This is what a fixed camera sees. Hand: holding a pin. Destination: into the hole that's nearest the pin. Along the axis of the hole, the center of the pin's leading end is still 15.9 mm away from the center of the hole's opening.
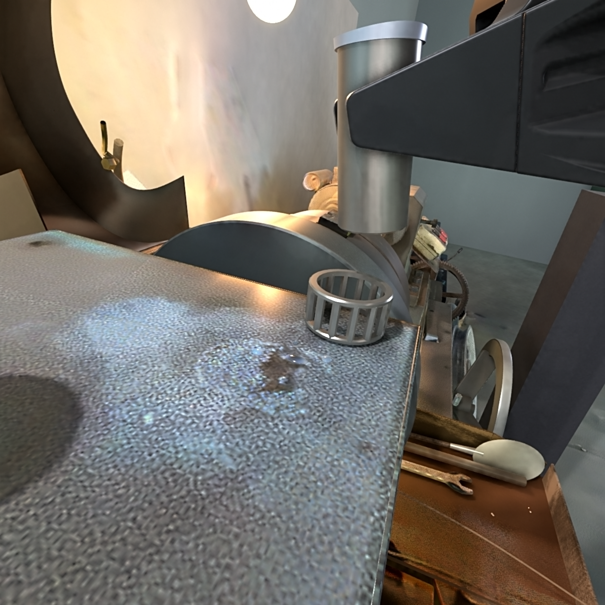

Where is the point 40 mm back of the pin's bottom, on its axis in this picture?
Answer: [378, 62]
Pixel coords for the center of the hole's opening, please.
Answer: [351, 284]
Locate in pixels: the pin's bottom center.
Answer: [371, 225]
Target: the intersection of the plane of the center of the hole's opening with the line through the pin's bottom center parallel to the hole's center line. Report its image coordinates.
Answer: [361, 275]
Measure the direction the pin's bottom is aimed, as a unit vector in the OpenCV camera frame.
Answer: [0.05, 0.89, 0.45]
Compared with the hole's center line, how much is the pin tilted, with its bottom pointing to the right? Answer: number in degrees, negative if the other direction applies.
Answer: 9
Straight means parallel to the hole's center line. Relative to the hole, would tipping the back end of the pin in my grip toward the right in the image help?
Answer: Yes
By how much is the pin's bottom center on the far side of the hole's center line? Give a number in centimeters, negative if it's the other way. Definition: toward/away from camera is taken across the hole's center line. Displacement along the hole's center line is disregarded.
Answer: 0.87
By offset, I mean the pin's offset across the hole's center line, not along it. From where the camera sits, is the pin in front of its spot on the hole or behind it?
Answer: behind
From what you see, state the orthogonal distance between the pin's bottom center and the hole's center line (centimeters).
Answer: 0.90 cm
